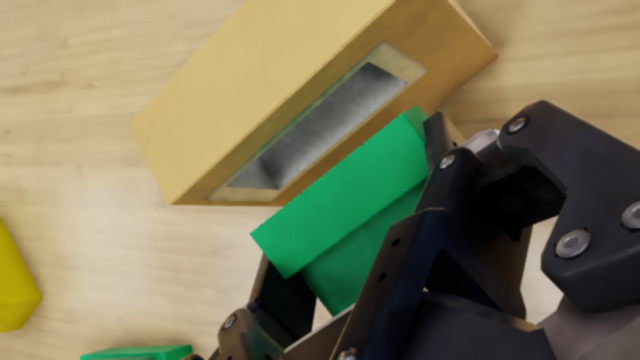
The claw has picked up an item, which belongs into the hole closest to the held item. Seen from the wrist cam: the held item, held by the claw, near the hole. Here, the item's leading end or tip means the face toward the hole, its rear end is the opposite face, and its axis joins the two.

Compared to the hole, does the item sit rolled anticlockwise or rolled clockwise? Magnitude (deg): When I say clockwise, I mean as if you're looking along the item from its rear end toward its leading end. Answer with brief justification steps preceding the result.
Across its leading end, its midline runs from (267, 221) to (410, 107)
Matched to the hole, that would run from (268, 220) to (410, 108)
So it's rolled about 1° clockwise
So: clockwise, 1 degree
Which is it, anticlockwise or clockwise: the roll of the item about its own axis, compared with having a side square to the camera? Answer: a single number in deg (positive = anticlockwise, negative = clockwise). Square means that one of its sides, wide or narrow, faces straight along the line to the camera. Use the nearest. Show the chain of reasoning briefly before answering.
Across its leading end, its midline runs from (267, 221) to (410, 107)
Square to the camera, that would run from (258, 227) to (411, 108)
So it's rolled about 19° anticlockwise
So: 19
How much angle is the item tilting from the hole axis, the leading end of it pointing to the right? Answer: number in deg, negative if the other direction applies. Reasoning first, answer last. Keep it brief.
Leading end at (334, 168)
20 mm back along its center line: (372, 216)
If it were straight, that would be at (365, 219)
The difference has a component of 6.9 px to the right
At about 3.12 px/mm, that's 6.9 / 3.12 = 2.2 mm
Its rear end leans asin(2.2 / 20) = 6° that way, so its leading end points to the left
So: -6
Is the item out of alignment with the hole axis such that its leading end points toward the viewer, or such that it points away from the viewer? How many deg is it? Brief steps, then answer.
If it were straight, the item would be seen about 71° from end-on
It's seen about 88° from end-on
Its rear end leans 88 - 71 = 17° away from the viewer, so its leading end points toward the viewer
So: toward, 17 degrees
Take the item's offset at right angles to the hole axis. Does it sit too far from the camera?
No.
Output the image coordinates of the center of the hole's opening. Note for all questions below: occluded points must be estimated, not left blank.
(317, 134)
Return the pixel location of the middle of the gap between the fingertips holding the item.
(366, 197)
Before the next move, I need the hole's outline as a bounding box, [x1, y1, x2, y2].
[224, 61, 407, 190]
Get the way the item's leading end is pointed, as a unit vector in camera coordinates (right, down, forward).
[-0.61, -0.79, 0.03]
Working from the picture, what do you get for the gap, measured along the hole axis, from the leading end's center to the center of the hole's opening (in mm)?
14.5 mm
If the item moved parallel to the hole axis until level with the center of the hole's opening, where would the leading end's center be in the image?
(313, 133)
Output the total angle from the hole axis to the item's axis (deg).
19 degrees
